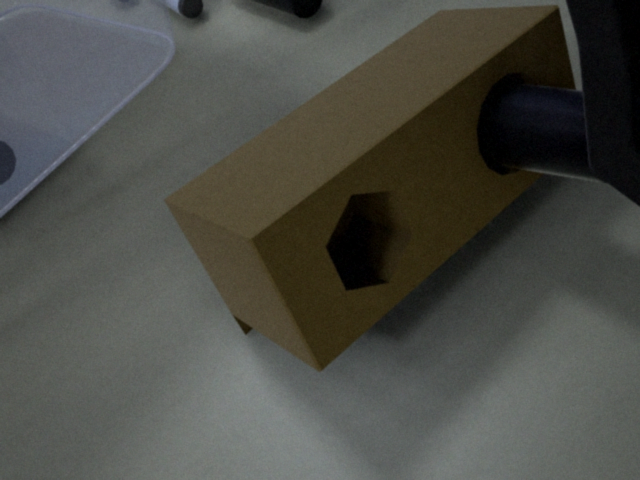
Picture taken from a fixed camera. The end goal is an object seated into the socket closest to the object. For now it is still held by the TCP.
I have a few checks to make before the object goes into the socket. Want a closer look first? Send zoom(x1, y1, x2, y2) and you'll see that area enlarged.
zoom(460, 40, 640, 220)
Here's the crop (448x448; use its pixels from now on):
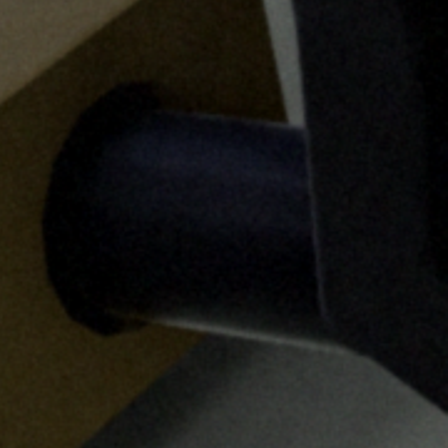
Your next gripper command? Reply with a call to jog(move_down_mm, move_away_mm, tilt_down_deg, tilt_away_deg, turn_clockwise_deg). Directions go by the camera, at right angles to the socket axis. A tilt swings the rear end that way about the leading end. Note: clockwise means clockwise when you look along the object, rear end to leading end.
jog(-0.2, 0.2, -1, 0, 0)
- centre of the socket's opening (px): (130, 210)
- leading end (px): (131, 212)
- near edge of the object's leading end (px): (61, 204)
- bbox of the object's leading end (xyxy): [61, 109, 197, 313]
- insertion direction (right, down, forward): [-0.57, -0.23, 0.79]
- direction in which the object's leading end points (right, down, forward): [-0.57, -0.24, 0.79]
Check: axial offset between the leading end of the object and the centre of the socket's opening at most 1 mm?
yes
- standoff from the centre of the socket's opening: 0.3 mm
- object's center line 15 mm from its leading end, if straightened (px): (274, 230)
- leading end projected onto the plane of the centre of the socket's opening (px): (128, 212)
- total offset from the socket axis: 0.3 mm
